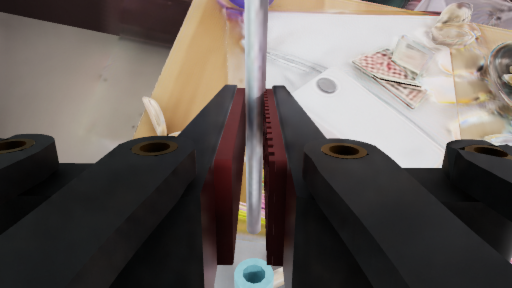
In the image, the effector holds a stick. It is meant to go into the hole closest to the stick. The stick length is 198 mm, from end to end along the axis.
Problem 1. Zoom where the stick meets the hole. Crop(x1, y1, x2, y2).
crop(170, 138, 320, 288)
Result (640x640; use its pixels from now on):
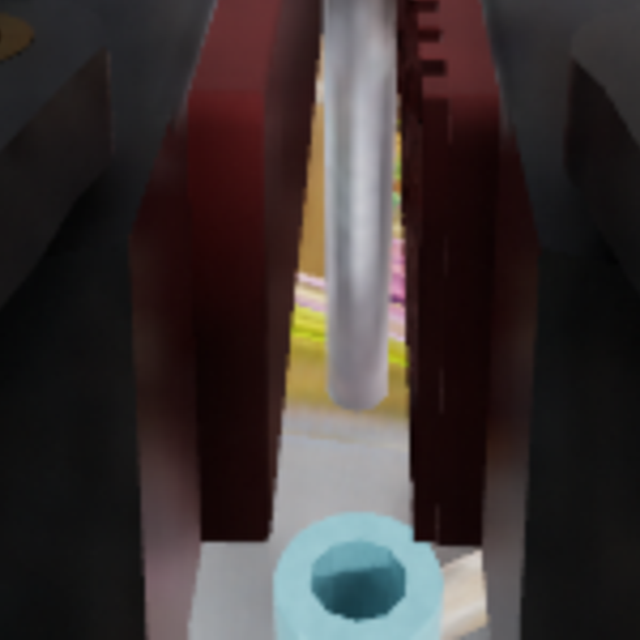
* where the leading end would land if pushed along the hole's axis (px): [357, 543]
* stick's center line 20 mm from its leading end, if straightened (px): [357, 251]
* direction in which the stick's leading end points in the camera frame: [-0.01, 0.76, 0.64]
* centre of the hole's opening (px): [358, 579]
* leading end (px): [357, 386]
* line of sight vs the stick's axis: 36°
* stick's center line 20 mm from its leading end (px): [358, 271]

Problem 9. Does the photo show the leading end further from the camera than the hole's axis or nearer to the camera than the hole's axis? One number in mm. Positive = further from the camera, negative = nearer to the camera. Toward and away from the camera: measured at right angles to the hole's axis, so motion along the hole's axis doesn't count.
5

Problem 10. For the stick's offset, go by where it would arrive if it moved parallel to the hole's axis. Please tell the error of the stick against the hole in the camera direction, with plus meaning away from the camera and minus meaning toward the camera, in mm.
+5 mm

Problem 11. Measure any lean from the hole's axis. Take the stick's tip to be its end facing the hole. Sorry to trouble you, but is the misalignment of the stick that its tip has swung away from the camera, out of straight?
Yes

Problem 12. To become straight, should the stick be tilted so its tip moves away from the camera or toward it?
It should be tilted so its tip moves toward the camera.
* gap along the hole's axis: 27 mm
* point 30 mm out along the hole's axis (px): [358, 400]
